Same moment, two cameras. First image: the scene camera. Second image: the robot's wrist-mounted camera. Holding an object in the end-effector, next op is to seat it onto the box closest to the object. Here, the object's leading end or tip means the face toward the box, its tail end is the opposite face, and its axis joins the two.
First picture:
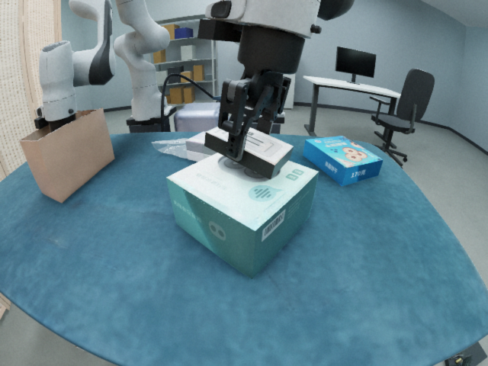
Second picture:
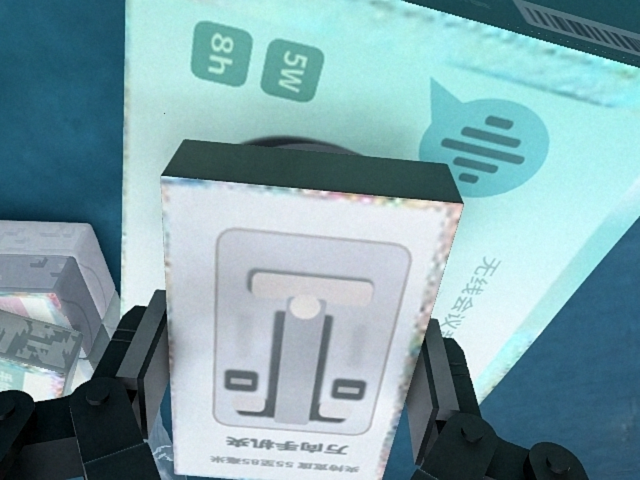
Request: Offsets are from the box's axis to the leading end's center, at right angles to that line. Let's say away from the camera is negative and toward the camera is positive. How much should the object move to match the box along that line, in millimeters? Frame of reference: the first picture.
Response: +21 mm
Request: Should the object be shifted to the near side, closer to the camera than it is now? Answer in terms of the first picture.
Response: Yes
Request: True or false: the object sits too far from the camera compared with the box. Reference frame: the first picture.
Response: True
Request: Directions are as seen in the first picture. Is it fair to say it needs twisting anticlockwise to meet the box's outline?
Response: No
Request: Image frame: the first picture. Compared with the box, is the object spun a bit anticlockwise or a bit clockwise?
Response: anticlockwise
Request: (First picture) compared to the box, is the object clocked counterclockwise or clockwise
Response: counterclockwise
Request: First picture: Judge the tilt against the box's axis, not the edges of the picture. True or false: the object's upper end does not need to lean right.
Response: true
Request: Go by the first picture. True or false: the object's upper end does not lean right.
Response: false
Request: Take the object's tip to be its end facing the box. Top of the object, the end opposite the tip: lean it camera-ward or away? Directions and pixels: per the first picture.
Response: Away
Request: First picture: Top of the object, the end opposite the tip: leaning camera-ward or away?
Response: Camera-ward
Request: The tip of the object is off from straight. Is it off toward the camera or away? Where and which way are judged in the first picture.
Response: away
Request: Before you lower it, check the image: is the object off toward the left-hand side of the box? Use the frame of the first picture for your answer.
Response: No
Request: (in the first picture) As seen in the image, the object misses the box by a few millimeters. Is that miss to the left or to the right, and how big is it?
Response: To the right, 4 mm
